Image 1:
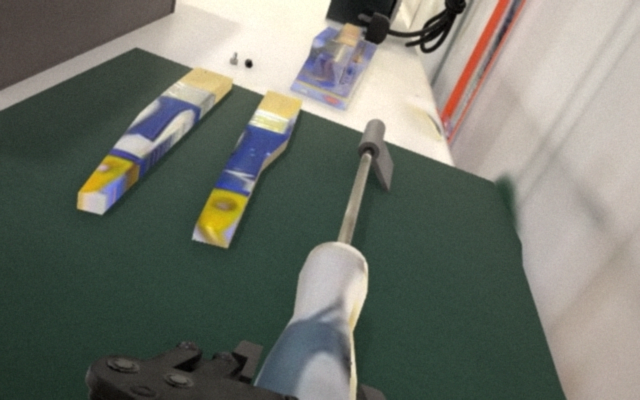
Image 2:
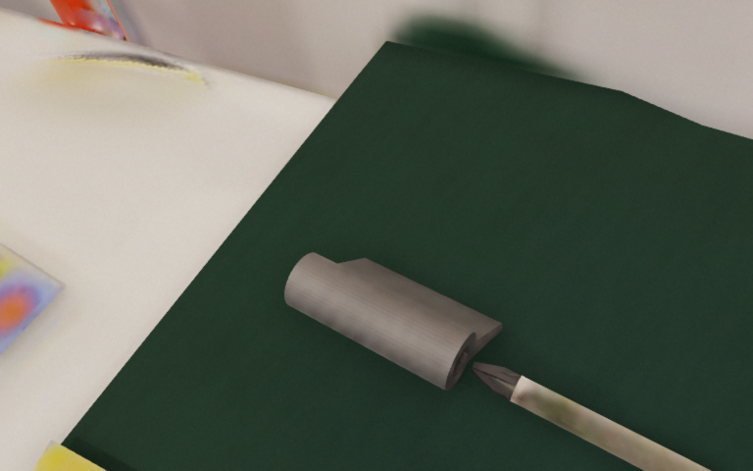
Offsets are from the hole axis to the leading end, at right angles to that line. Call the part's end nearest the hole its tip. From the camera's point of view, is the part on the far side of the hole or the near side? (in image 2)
The near side
